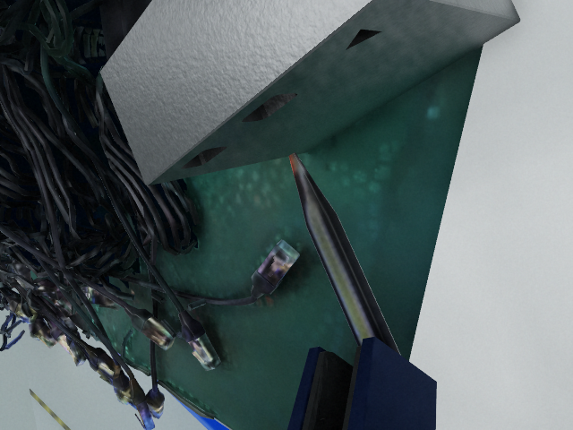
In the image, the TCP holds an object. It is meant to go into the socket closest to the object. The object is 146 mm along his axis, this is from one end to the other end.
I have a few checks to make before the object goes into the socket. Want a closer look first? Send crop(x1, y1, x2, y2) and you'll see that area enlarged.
crop(130, 40, 350, 260)
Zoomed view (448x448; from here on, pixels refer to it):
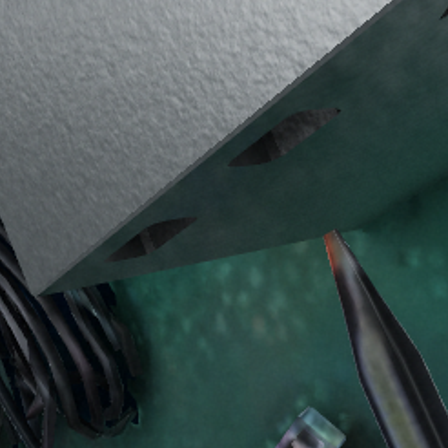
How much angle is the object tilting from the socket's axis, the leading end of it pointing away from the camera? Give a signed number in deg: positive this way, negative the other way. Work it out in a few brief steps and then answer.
If it were straight, the object would be seen about 80° from end-on
It's seen about 81° from end-on
Its rear end leans 81 - 80 = 1° farther from the camera, so its leading end points closer to the camera
Final answer: -1
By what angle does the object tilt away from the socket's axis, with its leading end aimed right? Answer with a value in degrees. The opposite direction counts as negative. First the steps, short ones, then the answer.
Leading end at [330, 232]
30 mm back along its center line: [418, 431]
If it were straight, that would be at [415, 433]
The difference has a component of 3.0 px right
At about 7.31 px/mm, that's 3.0 / 7.31 = 0.4 mm
Its rear end leans asin(0.4 / 30) = 1° that way, so its leading end points left
Final answer: -1
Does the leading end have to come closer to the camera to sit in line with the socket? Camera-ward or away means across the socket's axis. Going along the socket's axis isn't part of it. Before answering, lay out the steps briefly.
Leading end at [330, 232], socket at [283, 138]
Gap along the axis ≈ 12.6 mm
Pushed straight in, it lands at [294, 149]
Its miss has a component of 15.0 px farther from the camera
Scale that way ≈ 2.04 px/mm
Offset = 15.0 / 2.04 = 7.4 mm
Final answer: yes
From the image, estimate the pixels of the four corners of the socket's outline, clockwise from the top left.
[220, 168], [295, 110], [348, 107], [273, 162]
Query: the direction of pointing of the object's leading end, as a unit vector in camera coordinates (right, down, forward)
[-0.40, -0.91, 0.04]
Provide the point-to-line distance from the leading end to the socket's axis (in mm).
7.4 mm
